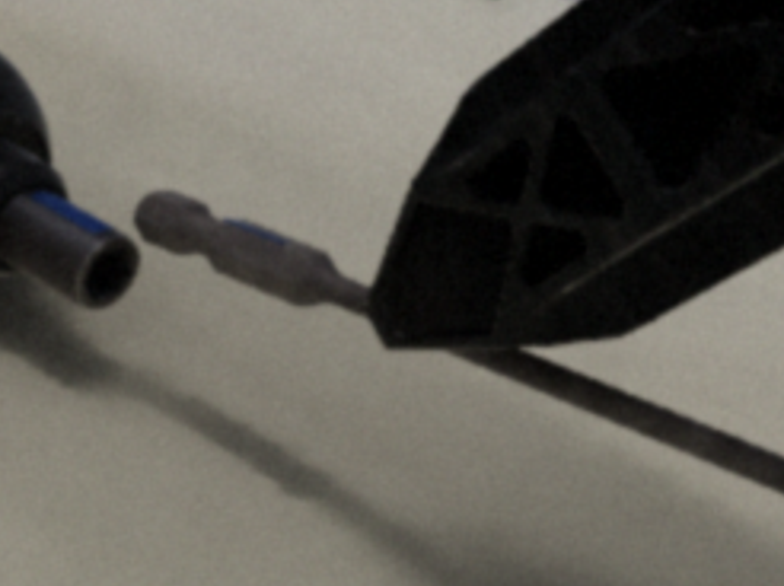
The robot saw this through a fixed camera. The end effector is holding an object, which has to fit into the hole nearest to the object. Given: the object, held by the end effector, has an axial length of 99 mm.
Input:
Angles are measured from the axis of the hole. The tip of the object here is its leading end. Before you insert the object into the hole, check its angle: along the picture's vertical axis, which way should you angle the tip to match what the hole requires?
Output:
Up
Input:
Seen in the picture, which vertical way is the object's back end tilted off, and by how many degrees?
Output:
Up, 5°
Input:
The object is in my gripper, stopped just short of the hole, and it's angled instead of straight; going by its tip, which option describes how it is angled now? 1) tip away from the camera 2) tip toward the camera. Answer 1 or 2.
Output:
1
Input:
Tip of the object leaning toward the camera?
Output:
No
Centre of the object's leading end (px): [150, 212]
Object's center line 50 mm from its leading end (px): [493, 354]
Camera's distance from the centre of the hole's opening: 15.5 cm
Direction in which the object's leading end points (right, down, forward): [-0.88, -0.32, 0.36]
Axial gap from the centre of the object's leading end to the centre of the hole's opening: 1.6 mm
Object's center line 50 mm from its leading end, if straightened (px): [483, 396]
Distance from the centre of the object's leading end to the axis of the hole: 9.3 mm
